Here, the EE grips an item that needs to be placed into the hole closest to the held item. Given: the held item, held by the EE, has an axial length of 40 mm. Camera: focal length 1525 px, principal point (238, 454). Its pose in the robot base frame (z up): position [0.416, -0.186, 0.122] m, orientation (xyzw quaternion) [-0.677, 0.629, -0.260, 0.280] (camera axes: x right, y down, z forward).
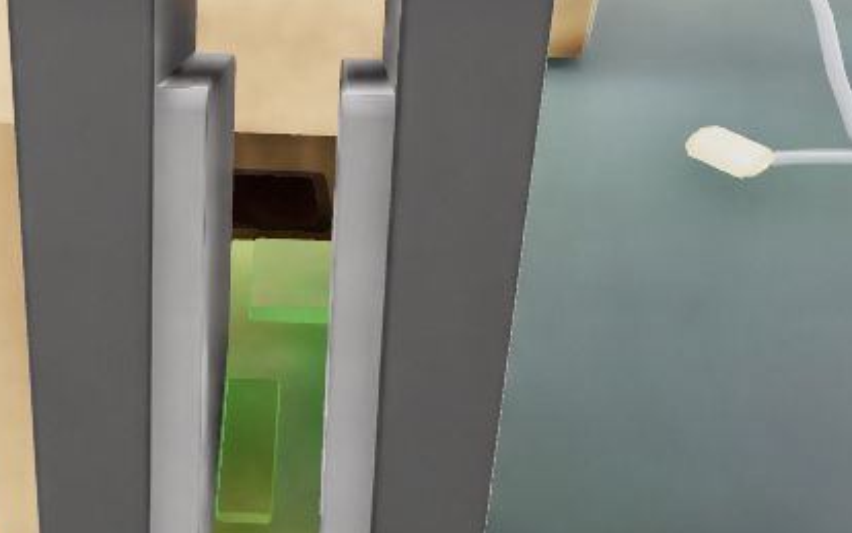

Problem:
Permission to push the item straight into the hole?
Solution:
Not yet. Tilt the item's rear end 12 deg to the near side, pivoting on its leading end. Shift the item 2.7 mm left and 2.5 mm to the near side. Then guide it straight in.
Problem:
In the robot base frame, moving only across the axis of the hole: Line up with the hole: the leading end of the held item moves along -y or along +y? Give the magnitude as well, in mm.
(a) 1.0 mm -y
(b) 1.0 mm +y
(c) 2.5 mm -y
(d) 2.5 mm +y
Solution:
d
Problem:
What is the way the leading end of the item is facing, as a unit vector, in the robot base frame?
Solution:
[0.98, 0.01, 0.20]
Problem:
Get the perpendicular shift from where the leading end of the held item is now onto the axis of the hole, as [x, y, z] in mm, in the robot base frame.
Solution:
[0.0, 2.5, 2.7]
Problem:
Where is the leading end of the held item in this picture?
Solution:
(284, 239)
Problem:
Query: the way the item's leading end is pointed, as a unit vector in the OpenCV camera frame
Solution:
[0.07, -0.83, 0.55]
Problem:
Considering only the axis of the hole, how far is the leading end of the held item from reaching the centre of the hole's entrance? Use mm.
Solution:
1.5 mm
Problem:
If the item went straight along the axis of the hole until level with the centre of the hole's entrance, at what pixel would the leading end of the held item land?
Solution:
(285, 228)
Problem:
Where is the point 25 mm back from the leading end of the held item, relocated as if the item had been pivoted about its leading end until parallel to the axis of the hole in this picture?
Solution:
(265, 456)
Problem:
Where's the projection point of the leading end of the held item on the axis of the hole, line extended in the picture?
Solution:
(254, 210)
